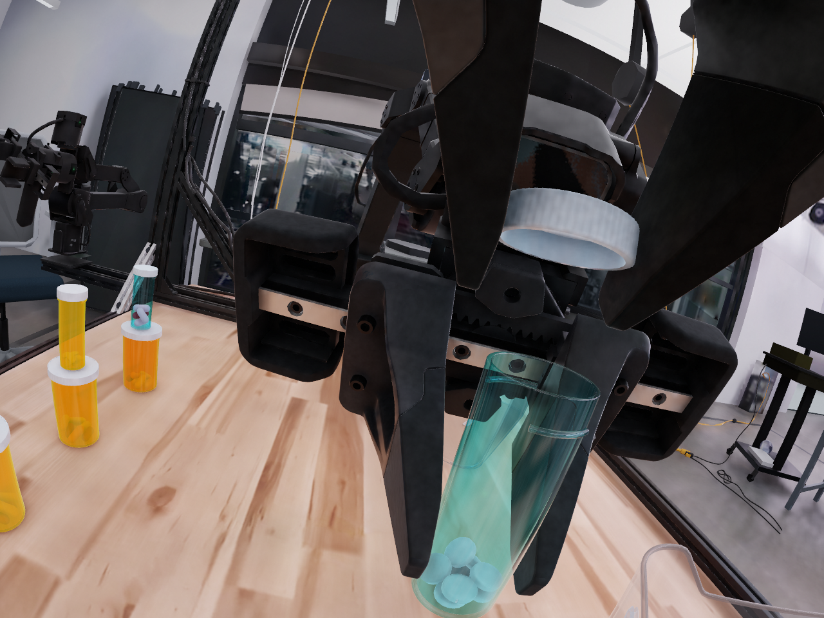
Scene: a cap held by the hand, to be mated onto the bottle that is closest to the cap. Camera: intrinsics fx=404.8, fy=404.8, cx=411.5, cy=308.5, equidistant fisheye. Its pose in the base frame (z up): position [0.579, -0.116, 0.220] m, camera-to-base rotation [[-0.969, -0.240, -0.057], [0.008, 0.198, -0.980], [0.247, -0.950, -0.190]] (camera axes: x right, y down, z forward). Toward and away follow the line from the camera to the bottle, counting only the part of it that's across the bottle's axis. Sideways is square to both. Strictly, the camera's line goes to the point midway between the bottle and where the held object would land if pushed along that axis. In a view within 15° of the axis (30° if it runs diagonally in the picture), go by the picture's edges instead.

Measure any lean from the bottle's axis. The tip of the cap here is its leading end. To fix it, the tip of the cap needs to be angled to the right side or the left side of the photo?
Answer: It needs to be angled to the left side.
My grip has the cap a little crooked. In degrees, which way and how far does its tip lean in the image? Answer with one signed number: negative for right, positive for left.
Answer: -4°
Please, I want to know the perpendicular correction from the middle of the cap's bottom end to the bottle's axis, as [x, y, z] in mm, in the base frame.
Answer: [-3.7, 0.1, 0.0]
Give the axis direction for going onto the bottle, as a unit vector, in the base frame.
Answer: [0.00, 0.00, -1.00]
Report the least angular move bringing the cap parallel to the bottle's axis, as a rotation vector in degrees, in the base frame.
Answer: [-10, 0, 0]
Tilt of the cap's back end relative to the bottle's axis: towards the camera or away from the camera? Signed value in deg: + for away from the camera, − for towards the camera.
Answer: 10
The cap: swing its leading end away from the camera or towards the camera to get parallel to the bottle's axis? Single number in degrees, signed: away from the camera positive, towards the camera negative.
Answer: 10
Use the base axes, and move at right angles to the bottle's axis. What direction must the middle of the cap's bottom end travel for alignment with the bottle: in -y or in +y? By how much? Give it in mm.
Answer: 0.1 mm +y
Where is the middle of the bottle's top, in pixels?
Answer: (544, 372)
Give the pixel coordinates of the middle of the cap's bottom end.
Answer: (562, 250)
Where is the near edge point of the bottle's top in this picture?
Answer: (540, 390)
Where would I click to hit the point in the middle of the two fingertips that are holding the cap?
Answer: (542, 302)
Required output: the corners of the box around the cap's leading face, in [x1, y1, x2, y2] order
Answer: [491, 225, 634, 271]
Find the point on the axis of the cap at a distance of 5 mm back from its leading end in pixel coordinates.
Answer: (567, 224)
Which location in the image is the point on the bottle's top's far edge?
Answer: (547, 359)
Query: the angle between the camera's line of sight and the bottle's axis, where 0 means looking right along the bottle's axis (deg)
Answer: 76
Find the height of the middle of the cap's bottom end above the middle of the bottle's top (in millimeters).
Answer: 22.4
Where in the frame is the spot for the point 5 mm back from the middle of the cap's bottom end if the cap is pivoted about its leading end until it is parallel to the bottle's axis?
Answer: (569, 223)
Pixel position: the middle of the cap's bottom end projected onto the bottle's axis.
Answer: (581, 256)
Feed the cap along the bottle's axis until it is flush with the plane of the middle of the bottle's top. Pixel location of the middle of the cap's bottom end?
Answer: (526, 368)
